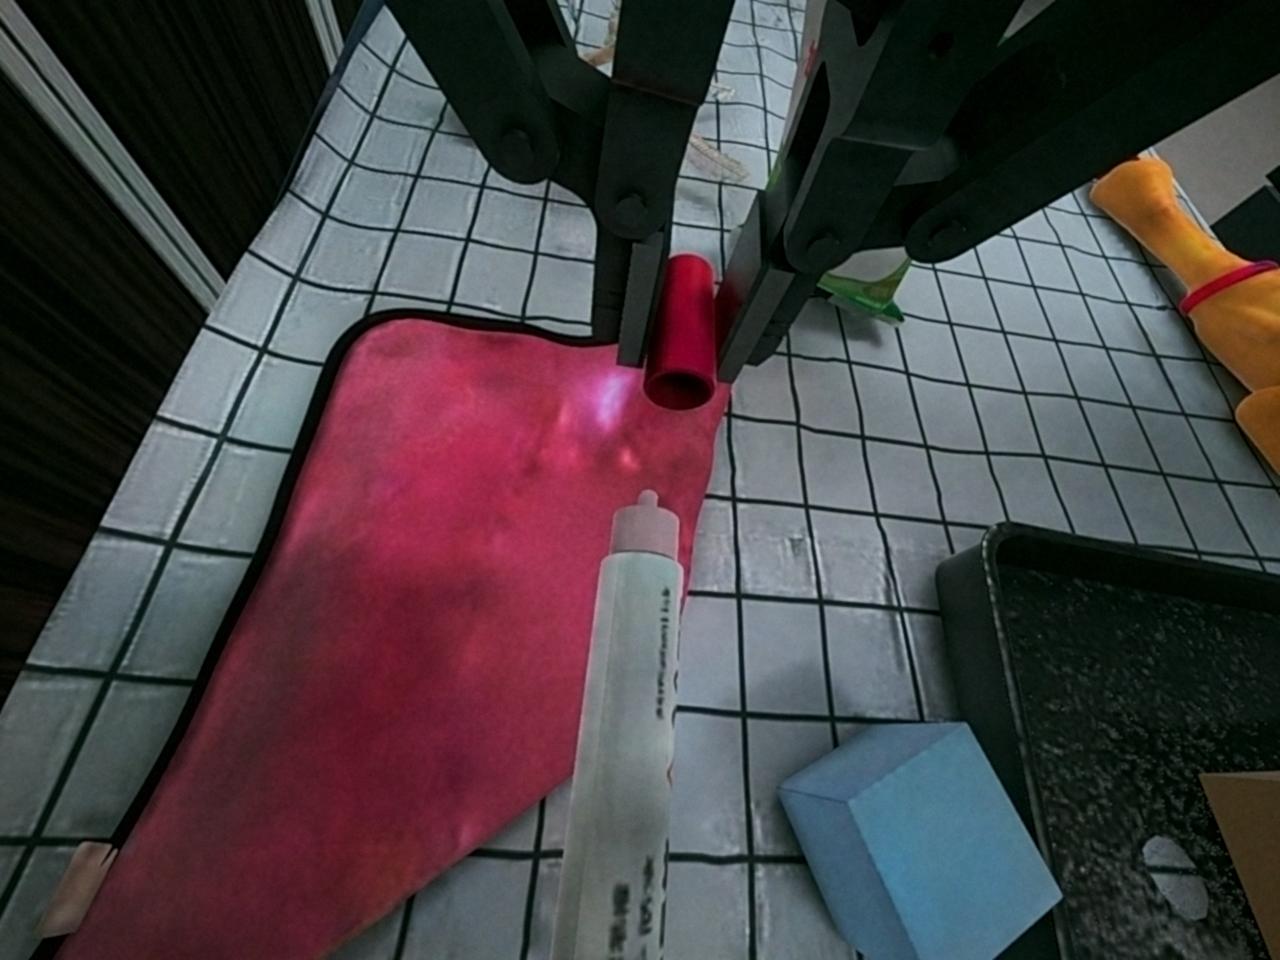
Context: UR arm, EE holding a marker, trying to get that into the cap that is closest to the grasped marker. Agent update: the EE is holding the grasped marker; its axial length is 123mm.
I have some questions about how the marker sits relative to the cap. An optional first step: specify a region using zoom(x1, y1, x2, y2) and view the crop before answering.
zoom(320, 190, 900, 770)
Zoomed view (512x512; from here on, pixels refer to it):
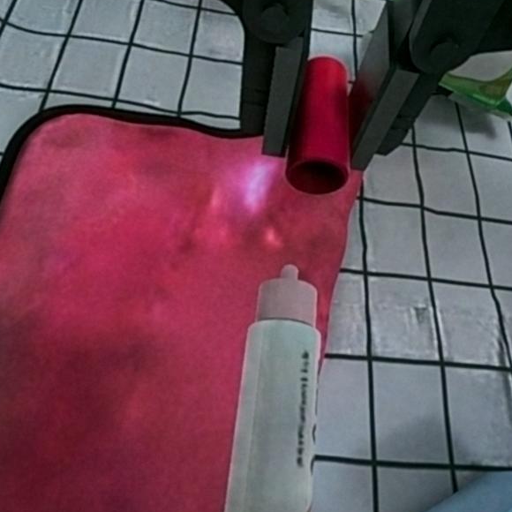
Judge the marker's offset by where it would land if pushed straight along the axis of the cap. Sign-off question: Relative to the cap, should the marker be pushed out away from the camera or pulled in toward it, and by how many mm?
Out away from the camera, 2.1 mm
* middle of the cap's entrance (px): (316, 178)
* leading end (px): (290, 265)
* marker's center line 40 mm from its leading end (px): (272, 461)
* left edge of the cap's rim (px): (289, 176)
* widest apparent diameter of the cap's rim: 55 px
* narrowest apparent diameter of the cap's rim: 33 px
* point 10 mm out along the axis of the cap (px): (314, 212)
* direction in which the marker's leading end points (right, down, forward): [0.09, -0.89, 0.45]
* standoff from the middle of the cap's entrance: 25.7 mm
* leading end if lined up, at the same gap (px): (311, 270)
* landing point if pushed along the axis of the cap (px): (298, 171)
